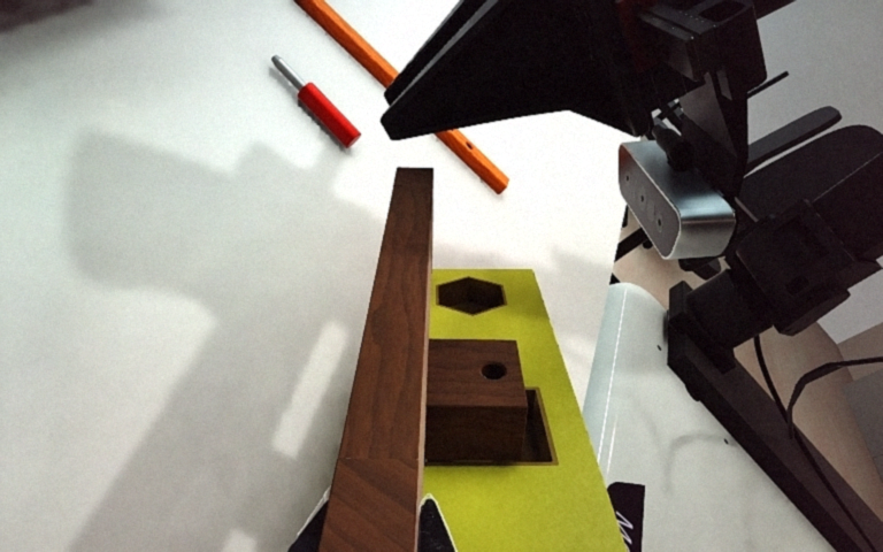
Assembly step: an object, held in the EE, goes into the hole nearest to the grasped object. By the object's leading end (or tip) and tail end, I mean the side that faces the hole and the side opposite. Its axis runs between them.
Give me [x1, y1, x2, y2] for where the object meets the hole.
[270, 222, 600, 552]
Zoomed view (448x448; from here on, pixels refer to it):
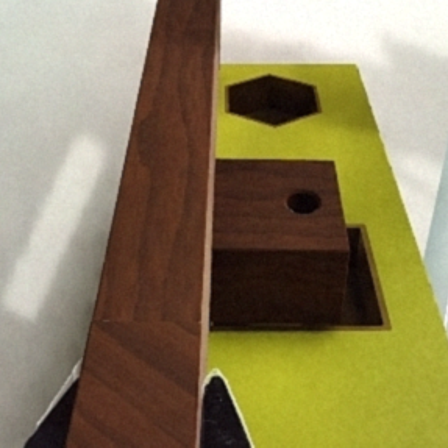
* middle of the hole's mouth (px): (291, 272)
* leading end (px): (259, 272)
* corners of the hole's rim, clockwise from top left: (213, 227), (359, 227), (383, 325), (211, 326)
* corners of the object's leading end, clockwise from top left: (188, 226), (327, 228), (341, 324), (181, 322)
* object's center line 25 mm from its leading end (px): (263, 181)
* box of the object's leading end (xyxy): [181, 226, 341, 324]
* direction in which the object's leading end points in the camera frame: [-0.02, 0.86, 0.52]
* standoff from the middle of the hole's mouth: 3.0 mm
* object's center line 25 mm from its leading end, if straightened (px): (262, 176)
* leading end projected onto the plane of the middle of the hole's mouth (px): (259, 282)

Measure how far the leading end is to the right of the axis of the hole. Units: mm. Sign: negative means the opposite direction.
-7.0

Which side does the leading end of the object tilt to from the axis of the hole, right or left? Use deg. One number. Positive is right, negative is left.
-1

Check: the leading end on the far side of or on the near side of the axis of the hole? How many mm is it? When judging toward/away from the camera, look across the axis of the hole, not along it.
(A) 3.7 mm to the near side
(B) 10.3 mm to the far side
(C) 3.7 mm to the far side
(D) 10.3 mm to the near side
A

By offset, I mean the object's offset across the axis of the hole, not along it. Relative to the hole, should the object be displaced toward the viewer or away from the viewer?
Away from the viewer

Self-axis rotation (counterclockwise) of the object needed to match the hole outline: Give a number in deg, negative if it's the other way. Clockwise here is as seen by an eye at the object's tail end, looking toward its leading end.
1

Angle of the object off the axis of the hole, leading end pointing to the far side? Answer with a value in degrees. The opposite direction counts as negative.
3

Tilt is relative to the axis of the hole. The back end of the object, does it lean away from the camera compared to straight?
No
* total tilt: 3°
